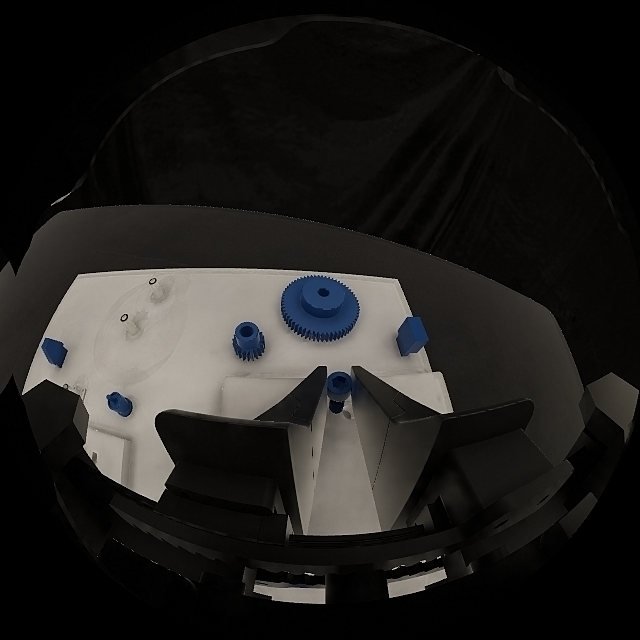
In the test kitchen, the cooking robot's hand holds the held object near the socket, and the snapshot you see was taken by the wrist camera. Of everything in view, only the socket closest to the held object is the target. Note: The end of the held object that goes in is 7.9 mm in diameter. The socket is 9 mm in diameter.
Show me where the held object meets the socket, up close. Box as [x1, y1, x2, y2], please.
[300, 350, 400, 450]
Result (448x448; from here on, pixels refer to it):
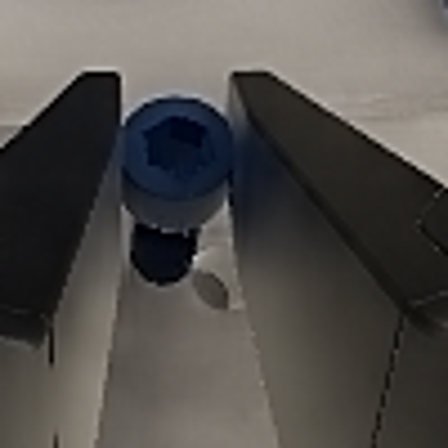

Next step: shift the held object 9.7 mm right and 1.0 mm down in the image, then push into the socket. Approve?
Not yet. Swing the held object's tail end 9.0° right and 8.1° down in the image, pivoting on its leading end. Then make that move, and slide it straight in.
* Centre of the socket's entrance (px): (225, 276)
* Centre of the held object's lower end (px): (162, 256)
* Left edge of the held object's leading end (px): (129, 257)
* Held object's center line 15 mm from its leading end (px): (169, 202)
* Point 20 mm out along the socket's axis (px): (274, 231)
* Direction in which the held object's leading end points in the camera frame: [0.00, 0.72, 0.70]
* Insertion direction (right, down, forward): [-0.16, 0.60, 0.78]
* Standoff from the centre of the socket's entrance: 5.8 mm
